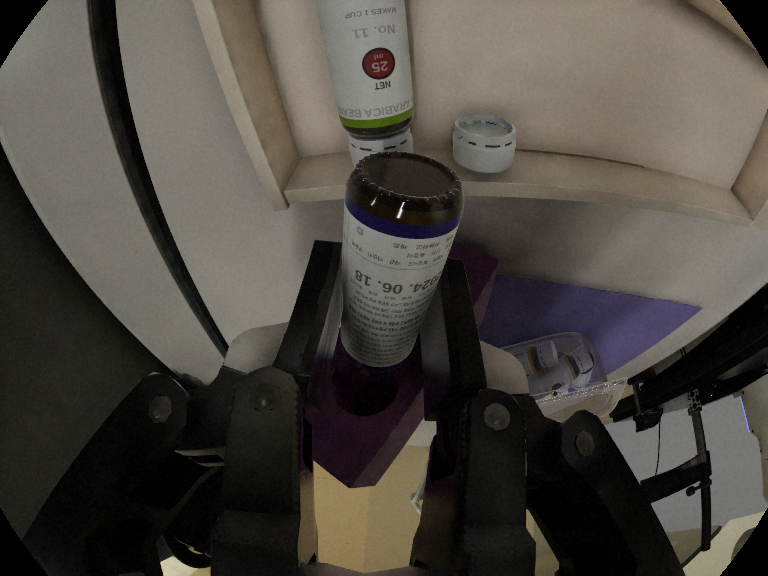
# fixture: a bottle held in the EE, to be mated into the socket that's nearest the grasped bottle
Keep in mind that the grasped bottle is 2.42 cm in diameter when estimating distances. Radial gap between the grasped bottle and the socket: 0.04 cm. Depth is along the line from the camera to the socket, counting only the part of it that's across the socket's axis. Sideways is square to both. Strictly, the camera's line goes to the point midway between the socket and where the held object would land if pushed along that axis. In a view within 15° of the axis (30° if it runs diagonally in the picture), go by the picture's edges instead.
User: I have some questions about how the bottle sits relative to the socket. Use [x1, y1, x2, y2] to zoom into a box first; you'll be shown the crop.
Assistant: [140, 90, 490, 440]
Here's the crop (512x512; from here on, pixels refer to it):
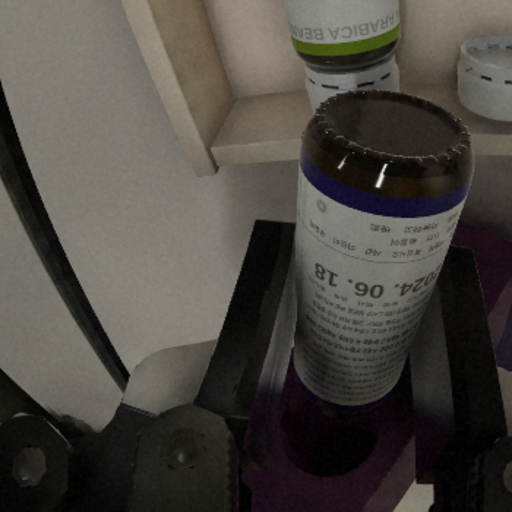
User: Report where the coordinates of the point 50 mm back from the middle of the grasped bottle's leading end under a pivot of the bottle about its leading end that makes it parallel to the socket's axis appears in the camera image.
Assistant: (294, 254)
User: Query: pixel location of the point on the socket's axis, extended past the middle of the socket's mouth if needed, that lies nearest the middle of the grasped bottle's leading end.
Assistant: (324, 422)
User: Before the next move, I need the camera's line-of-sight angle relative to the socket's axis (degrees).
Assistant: 20.9°
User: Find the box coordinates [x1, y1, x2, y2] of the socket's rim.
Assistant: [279, 382, 378, 476]
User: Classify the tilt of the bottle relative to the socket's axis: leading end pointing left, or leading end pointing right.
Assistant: left
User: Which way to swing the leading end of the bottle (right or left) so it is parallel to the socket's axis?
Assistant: right
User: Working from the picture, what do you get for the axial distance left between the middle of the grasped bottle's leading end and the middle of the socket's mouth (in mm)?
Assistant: 4.5 mm
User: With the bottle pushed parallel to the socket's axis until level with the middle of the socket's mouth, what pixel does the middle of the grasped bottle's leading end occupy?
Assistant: (345, 393)
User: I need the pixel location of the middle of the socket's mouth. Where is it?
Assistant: (328, 427)
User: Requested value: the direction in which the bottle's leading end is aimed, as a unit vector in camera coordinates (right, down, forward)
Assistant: [-0.12, 0.66, 0.75]
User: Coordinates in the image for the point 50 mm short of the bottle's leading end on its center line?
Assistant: (372, 232)
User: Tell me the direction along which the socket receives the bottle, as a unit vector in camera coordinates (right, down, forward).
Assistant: [0.12, 0.58, 0.80]
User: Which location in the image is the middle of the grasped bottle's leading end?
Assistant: (342, 386)
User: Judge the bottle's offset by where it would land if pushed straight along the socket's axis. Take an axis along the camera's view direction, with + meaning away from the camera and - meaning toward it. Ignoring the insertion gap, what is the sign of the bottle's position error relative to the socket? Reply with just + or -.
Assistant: +
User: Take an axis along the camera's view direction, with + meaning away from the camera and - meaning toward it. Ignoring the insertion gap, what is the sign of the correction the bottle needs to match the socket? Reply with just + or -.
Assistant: -
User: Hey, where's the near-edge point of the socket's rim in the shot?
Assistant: (348, 472)
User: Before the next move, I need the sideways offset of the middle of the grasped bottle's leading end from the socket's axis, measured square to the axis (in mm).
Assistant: 10.1 mm
